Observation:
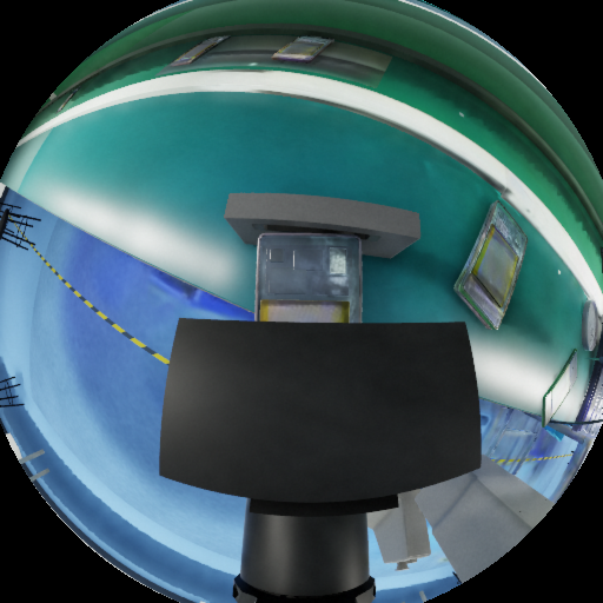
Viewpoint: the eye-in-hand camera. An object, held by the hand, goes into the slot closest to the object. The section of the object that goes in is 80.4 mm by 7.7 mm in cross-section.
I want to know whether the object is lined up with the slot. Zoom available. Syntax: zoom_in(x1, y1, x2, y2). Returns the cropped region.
zoom_in(180, 160, 410, 390)
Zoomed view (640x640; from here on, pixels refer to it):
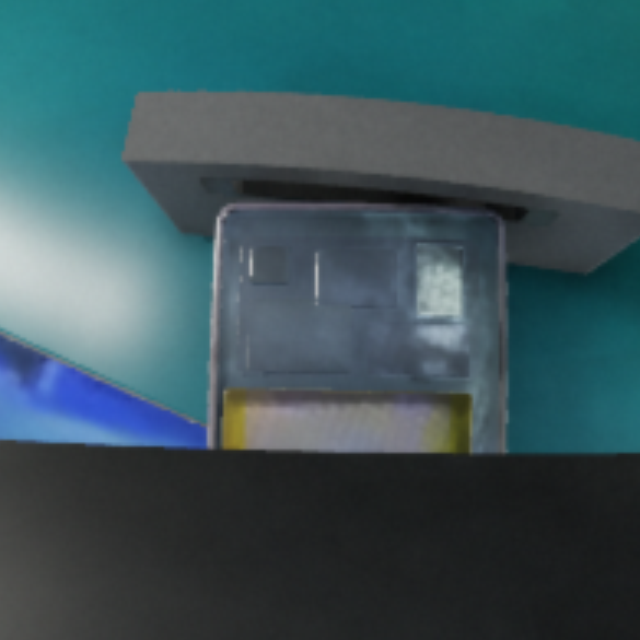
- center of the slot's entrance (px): (380, 198)
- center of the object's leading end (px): (361, 206)
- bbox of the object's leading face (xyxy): [224, 201, 498, 216]
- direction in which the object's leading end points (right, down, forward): [0.02, -1.00, 0.03]
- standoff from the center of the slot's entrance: 2.9 mm
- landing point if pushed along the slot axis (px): (362, 196)
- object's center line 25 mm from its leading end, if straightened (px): (353, 291)
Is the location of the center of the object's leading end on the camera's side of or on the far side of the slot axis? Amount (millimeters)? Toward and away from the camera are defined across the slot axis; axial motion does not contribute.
Hard to tell from this view: probably between 2.0 mm to the camera's side and 9.0 mm to the far side. I'd look again from closer, or from another side.
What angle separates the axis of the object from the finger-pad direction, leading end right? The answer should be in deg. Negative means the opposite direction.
0.2
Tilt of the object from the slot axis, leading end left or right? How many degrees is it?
4.1 degrees left
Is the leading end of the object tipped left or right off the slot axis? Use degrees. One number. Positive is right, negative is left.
-4.1
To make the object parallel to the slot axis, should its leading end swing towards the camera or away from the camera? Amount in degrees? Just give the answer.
1.9 degrees away
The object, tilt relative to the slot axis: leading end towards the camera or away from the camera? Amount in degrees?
1.9 degrees towards
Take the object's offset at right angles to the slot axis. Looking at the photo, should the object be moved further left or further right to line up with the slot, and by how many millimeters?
Further right, 5.0 mm
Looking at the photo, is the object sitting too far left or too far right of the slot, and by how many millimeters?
Too far left, 5.0 mm
